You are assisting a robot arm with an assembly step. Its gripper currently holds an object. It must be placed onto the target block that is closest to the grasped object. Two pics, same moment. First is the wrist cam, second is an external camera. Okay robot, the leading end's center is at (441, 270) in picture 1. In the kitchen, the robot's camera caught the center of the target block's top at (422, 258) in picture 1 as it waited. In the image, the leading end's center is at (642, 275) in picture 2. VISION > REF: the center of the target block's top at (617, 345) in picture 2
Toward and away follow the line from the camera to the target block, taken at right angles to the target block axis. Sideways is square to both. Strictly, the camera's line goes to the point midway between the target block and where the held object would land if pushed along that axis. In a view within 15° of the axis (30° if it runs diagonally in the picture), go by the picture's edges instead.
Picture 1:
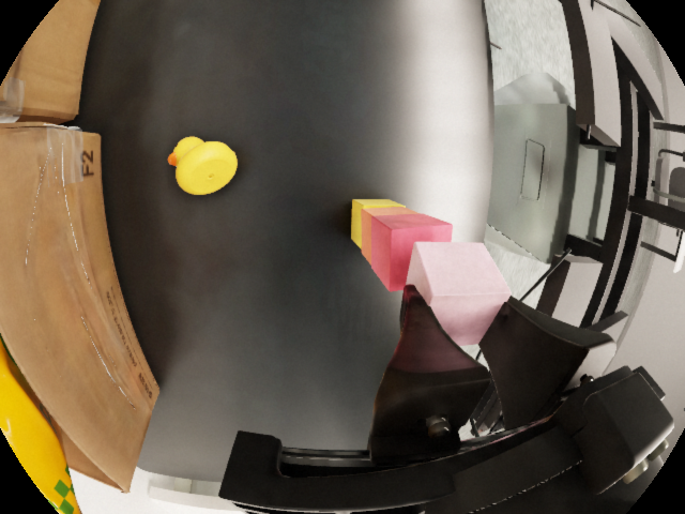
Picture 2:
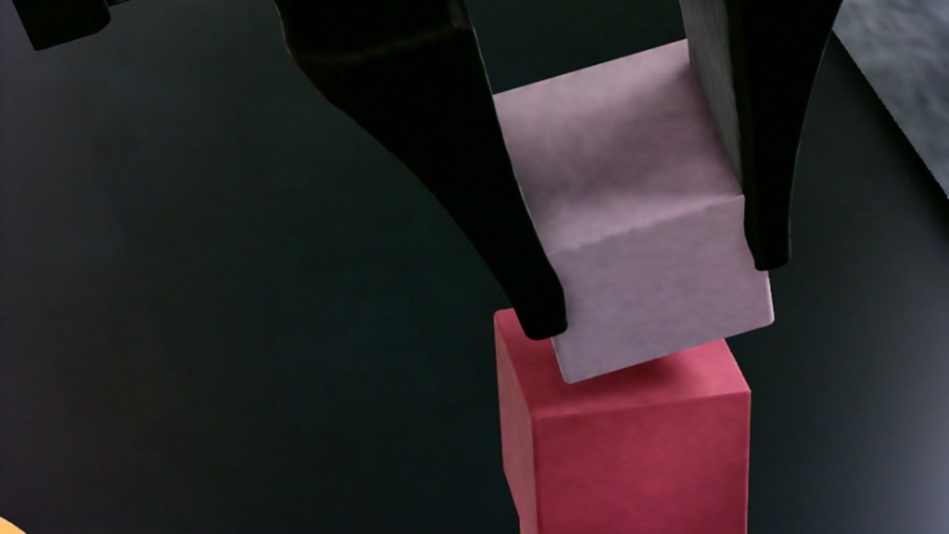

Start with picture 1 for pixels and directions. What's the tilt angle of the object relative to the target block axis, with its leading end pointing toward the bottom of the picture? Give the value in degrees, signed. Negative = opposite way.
-22

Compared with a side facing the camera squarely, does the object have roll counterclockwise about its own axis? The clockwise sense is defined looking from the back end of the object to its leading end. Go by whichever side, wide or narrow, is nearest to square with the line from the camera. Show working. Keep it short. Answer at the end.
Across its leading end, its midline runs from (407, 270) to (473, 270)
Square to the camera, that would run from (409, 283) to (474, 256)
So it's rolled about 30° clockwise
Answer: no

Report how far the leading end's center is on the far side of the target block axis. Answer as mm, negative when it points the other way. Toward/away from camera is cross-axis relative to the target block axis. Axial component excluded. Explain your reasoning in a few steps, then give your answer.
Picture 1: leading end at (441, 270), target block at (422, 258)
Picture 2: leading end at (642, 275), target block at (617, 345)
Let g be the gap along the axis, d the offset away from picture 1's camera, and s the offset downward in picture 1
s ≈ -1.2 mm
In picture 1 it looks 11.5 mm out along the axis: 0.57 g + 0.82 d + 0.01 s = 11.5
In picture 2 it looks 11.5 mm out along the axis: 0.84 g - 0.22 d - 0.5 s = 11.5
Solving: g = 14.1 mm, d = 4.2 mm
Answer: 4.2
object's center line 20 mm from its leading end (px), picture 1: (453, 300)
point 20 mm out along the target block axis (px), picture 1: (441, 273)
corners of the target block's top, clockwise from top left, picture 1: (391, 227), (454, 223), (447, 284), (388, 293)
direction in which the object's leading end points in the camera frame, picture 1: [0.02, -0.62, 0.79]
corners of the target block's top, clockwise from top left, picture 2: (490, 304), (695, 278), (754, 389), (530, 420)
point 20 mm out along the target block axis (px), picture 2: (616, 243)
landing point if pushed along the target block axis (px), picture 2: (642, 347)
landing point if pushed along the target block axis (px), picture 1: (428, 260)
